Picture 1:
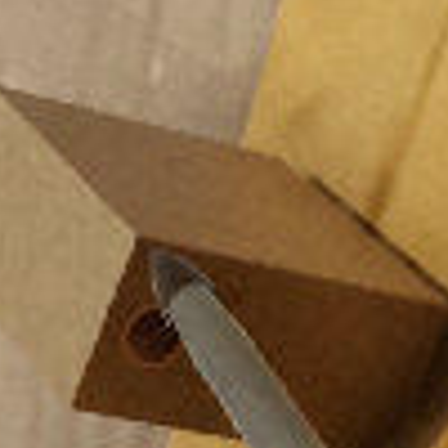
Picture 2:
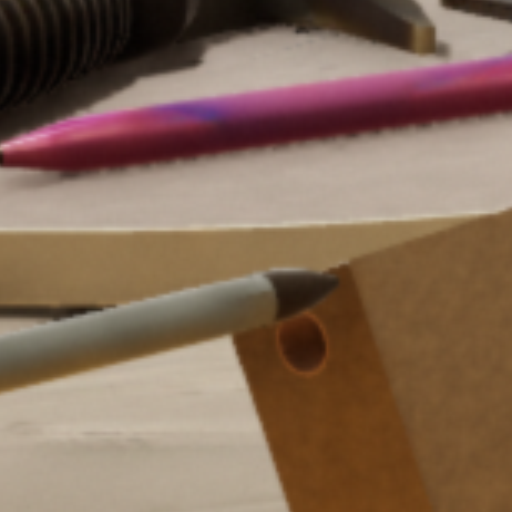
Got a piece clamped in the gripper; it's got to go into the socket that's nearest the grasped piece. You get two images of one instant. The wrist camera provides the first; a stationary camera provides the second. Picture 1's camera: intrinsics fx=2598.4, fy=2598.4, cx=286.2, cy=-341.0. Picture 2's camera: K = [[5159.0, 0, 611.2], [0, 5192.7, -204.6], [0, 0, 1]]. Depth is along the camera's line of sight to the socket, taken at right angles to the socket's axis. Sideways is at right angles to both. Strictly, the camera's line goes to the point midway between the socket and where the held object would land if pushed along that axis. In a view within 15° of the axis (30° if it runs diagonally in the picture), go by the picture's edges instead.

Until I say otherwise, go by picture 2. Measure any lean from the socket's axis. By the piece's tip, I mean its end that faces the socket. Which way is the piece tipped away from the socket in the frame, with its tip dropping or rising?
dropping
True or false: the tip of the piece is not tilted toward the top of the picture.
True
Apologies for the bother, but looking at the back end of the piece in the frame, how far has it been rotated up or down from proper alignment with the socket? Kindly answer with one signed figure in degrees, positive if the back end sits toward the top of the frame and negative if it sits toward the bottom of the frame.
+3°
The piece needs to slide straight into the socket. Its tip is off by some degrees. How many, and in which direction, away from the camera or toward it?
5 degrees, toward the camera.
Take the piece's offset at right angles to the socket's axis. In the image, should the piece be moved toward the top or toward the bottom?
Bottom
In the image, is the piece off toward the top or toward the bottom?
Top
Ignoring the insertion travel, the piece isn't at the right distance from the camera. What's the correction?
Move it farther from the camera.
